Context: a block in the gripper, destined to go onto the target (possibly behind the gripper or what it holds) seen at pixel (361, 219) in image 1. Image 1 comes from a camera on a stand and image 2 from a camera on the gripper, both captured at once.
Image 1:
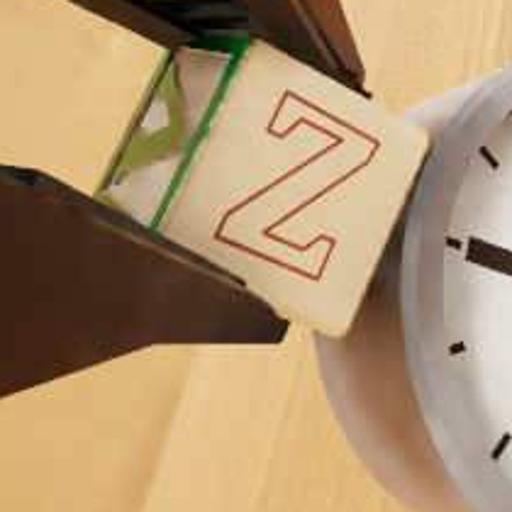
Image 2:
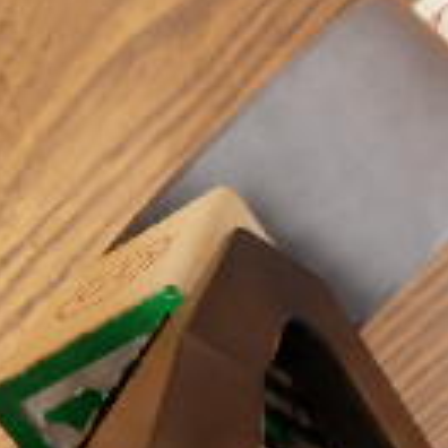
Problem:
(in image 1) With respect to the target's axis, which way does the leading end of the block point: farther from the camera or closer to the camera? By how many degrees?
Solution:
Farther, 10.1 deg
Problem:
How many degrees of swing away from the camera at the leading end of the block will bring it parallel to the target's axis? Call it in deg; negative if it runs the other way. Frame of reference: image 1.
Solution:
-10.1
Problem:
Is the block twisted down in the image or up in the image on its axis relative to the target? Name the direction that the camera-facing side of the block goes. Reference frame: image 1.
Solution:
Down
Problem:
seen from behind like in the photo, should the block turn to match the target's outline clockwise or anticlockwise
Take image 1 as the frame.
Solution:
anticlockwise
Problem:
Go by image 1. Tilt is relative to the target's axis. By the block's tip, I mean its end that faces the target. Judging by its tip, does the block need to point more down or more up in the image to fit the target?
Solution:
up
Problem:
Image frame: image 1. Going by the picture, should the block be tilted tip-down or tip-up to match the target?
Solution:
tip-up
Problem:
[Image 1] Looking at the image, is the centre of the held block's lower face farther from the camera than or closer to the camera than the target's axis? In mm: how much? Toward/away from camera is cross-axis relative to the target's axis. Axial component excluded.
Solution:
Closer, 1 mm
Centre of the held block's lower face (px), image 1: [339, 213]
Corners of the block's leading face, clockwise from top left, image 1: [334, 110], [436, 134], [346, 344], [256, 280]
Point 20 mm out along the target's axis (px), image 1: [237, 172]
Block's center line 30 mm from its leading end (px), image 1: [159, 130]
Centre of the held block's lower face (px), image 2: [204, 318]
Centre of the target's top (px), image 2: [214, 305]
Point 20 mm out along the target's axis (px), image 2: [155, 360]
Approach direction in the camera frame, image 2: [0.34, -0.32, 0.89]
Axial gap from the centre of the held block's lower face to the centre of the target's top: 4 mm
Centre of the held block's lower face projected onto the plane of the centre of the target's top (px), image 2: [214, 309]
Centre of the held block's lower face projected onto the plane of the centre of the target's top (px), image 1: [361, 221]
